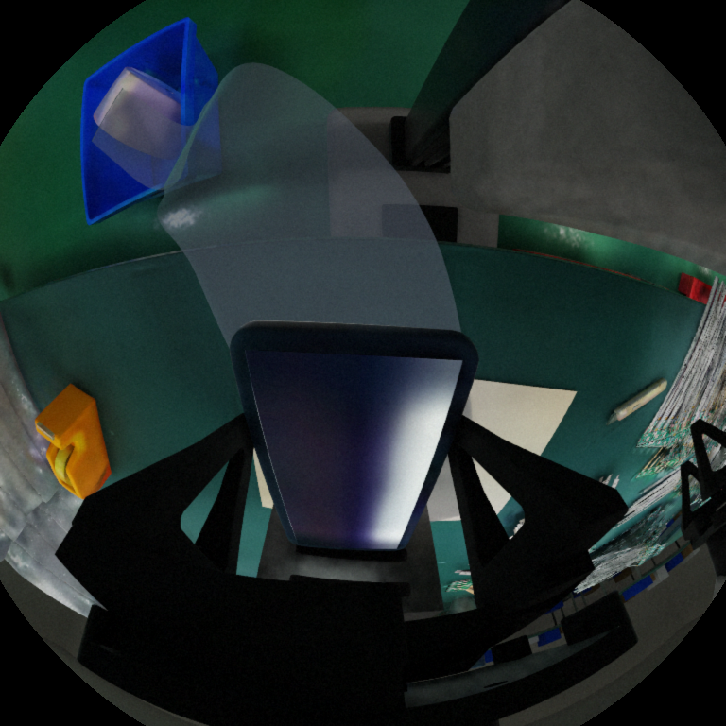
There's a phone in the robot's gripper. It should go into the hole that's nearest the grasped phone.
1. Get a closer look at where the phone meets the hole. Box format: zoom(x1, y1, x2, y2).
zoom(180, 190, 610, 620)
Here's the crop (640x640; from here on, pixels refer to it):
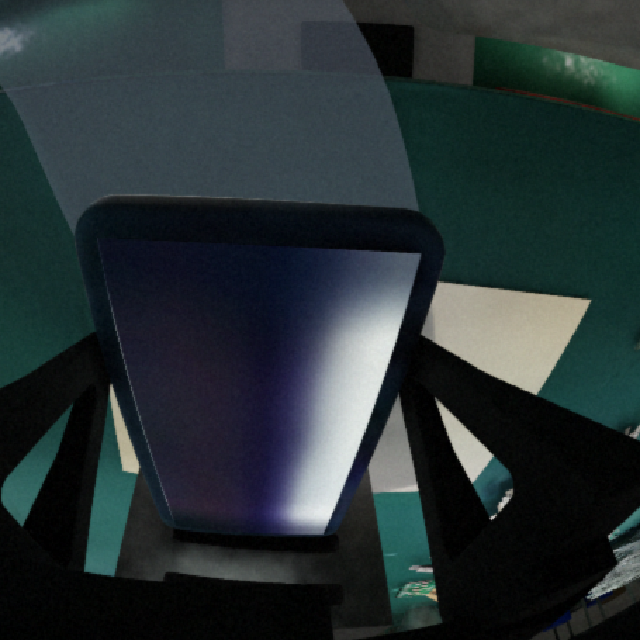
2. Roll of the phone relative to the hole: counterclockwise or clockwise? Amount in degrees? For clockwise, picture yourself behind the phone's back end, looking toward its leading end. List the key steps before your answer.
Across its leading end, its midline runs from (174, 522) to (325, 530)
Matched to the hole, that would run from (174, 523) to (325, 530)
So it's rolled about 0°
Final answer: 0°
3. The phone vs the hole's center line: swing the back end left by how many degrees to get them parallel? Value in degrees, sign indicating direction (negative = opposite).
-6
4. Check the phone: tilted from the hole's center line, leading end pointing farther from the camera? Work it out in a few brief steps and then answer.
Leading end at (249, 529)
50 mm back along its center line: (250, 485)
If it were straight, that would be at (266, 477)
The difference has a component of 11.4 px closer to the camera
At about 2.07 px/mm, that's 11.4 / 2.07 = 5.5 mm
Its back end leans asin(5.5 / 50) = 6° that way, so its leading end points farther from the camera
Final answer: Yes
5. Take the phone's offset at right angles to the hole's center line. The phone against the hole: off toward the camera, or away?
toward the camera
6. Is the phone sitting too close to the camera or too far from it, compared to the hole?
Too close
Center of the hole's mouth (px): (256, 539)
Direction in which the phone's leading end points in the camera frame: [-0.05, 0.84, 0.55]
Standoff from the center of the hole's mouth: 12.1 mm
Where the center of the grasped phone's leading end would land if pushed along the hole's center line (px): (246, 538)
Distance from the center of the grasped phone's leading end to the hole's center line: 5.1 mm
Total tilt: 8°
